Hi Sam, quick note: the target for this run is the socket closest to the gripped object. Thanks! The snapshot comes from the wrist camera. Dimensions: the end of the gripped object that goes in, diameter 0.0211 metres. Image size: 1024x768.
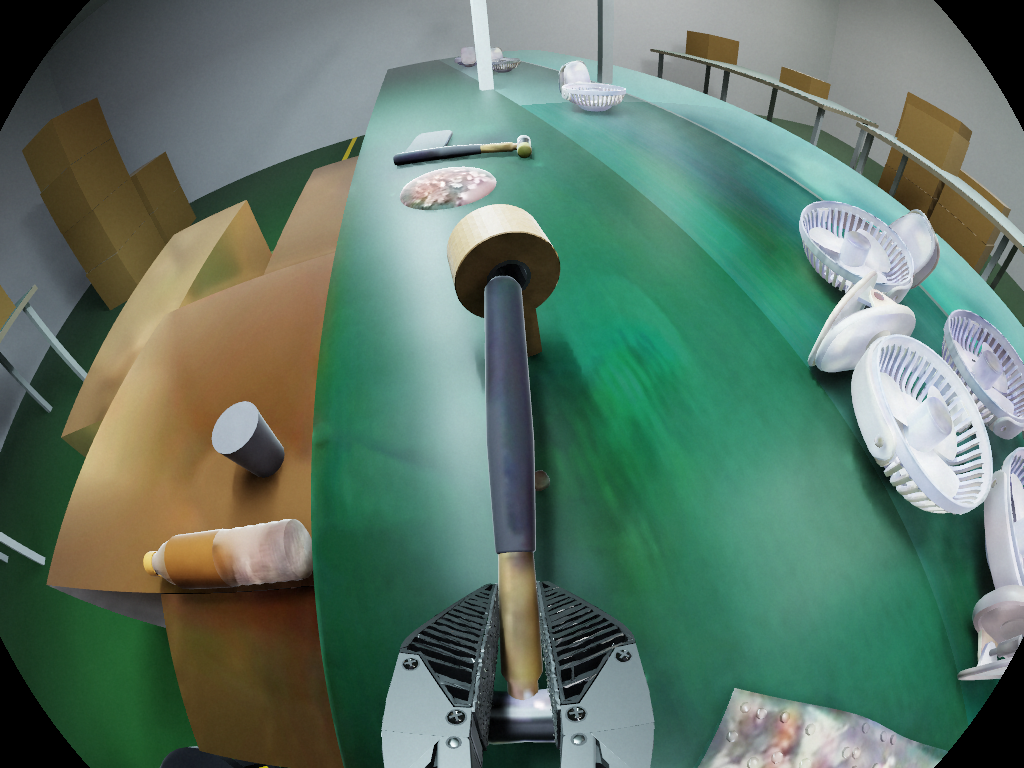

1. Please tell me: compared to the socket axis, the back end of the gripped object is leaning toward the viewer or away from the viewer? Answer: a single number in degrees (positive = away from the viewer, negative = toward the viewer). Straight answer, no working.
5

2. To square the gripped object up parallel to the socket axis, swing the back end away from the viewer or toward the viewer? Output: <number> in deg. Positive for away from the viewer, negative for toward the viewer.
-5

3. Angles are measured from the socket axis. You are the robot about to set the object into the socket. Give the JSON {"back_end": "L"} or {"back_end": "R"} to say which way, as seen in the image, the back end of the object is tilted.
{"back_end": "L"}

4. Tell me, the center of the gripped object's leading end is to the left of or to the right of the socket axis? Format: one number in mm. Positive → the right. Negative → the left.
-5

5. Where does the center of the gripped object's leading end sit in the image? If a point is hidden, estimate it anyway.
[502, 286]

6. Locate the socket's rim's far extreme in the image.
[514, 292]

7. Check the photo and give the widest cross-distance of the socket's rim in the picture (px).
37 px

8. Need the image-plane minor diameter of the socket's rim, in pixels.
29 px

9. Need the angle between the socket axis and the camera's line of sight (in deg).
38 deg

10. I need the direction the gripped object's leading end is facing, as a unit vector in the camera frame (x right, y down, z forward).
[-0.05, -0.86, 0.51]

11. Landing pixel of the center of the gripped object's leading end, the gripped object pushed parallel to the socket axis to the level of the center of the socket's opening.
[500, 281]

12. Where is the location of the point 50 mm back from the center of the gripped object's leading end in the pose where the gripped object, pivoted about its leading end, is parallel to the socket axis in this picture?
[526, 345]
